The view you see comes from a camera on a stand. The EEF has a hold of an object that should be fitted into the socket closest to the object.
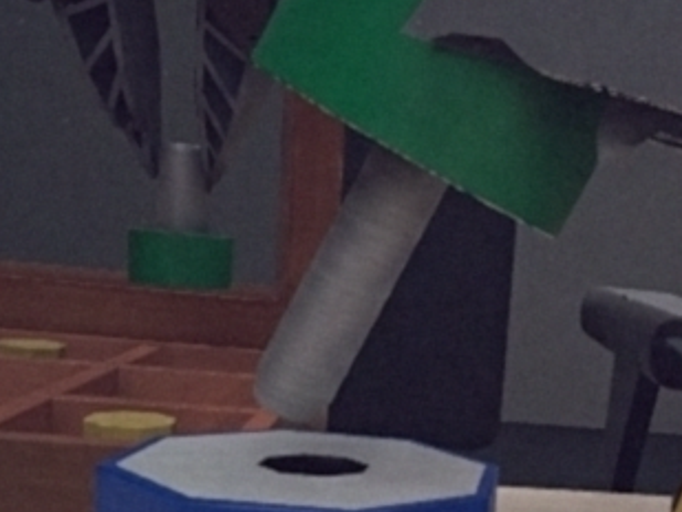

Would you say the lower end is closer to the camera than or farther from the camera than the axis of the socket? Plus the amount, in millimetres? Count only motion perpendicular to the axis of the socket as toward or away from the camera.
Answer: 2 mm closer
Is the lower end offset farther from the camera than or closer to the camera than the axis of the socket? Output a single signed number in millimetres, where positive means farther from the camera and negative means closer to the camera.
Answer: -2
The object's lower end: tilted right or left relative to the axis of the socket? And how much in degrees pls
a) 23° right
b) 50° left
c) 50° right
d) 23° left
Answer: d
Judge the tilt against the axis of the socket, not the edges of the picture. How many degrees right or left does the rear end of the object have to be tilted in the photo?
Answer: 23° left.
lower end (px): (280, 409)
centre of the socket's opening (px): (314, 464)
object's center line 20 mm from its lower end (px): (376, 230)
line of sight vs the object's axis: 74°
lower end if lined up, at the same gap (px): (317, 408)
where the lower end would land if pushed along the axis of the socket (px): (278, 467)
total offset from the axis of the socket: 4 mm
